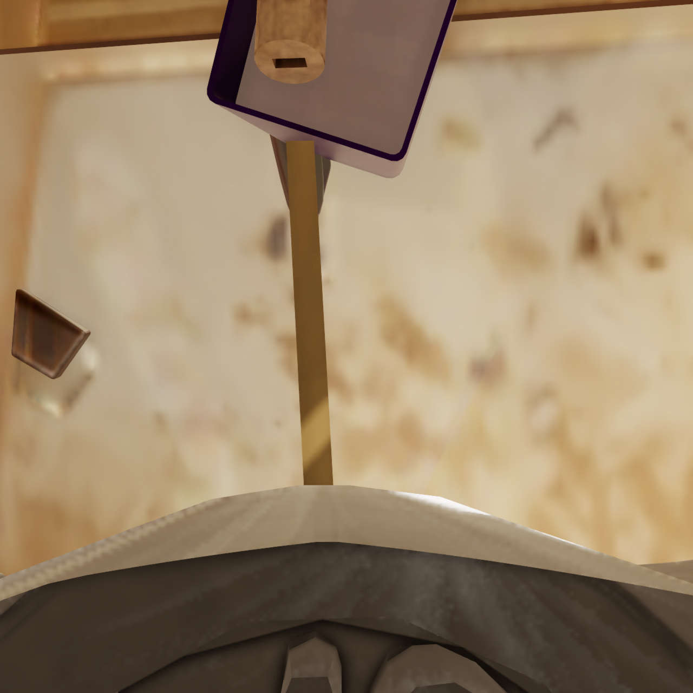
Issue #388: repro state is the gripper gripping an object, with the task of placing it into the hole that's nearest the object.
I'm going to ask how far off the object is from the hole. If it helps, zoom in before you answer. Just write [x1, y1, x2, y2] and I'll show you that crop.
[190, 20, 420, 250]
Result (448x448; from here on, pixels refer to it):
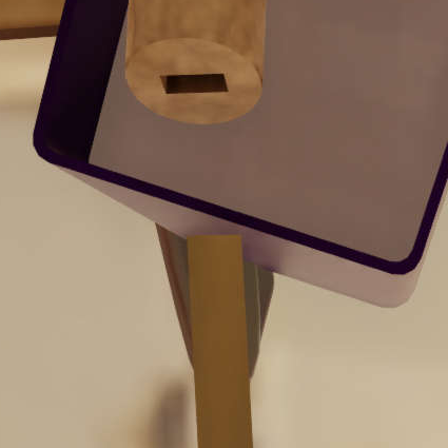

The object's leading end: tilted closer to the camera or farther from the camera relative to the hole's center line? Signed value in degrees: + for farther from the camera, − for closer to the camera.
-1

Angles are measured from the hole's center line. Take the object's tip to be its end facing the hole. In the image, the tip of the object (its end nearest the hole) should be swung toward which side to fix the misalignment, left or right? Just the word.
right

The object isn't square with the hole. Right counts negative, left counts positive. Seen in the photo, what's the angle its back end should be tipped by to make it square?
5°

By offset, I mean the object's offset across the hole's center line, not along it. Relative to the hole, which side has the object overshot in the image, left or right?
Right

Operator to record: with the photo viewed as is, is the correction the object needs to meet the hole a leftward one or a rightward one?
Leftward

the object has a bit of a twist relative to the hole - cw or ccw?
cw

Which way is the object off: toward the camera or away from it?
Away from the camera, 2 mm.

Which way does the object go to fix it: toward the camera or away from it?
Toward the camera, 2 mm.
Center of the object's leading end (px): (214, 239)
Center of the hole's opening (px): (194, 83)
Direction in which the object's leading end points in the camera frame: [-0.06, -0.99, 0.08]
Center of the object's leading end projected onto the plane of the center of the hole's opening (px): (220, 93)
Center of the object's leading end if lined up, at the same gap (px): (187, 231)
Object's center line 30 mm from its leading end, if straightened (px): (206, 413)
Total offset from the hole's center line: 5 mm
